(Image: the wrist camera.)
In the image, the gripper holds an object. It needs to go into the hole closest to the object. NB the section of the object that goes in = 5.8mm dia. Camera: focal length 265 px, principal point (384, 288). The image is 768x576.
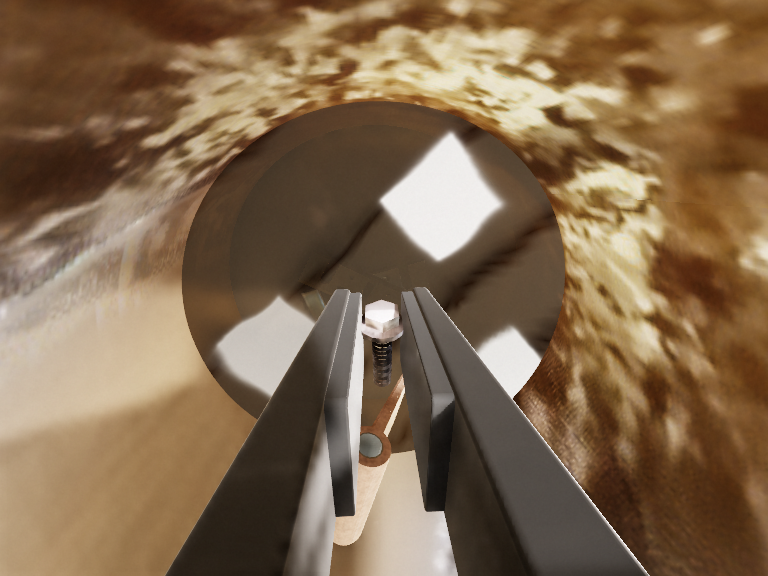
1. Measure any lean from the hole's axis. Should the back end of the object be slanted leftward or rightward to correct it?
It should be slanted rightward.
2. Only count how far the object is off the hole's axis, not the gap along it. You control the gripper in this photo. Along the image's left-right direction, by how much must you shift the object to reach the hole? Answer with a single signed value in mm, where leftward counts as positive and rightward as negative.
-2.5 mm
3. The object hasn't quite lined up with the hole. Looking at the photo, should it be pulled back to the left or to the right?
It should be pulled back to the right.
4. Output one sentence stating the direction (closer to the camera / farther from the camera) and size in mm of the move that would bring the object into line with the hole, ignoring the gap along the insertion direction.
Move it 1.9 mm closer to the camera.
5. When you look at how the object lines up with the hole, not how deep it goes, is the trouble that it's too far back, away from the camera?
Yes
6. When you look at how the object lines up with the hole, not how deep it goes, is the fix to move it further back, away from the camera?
No
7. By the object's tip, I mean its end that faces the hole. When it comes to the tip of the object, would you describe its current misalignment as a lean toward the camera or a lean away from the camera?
Away
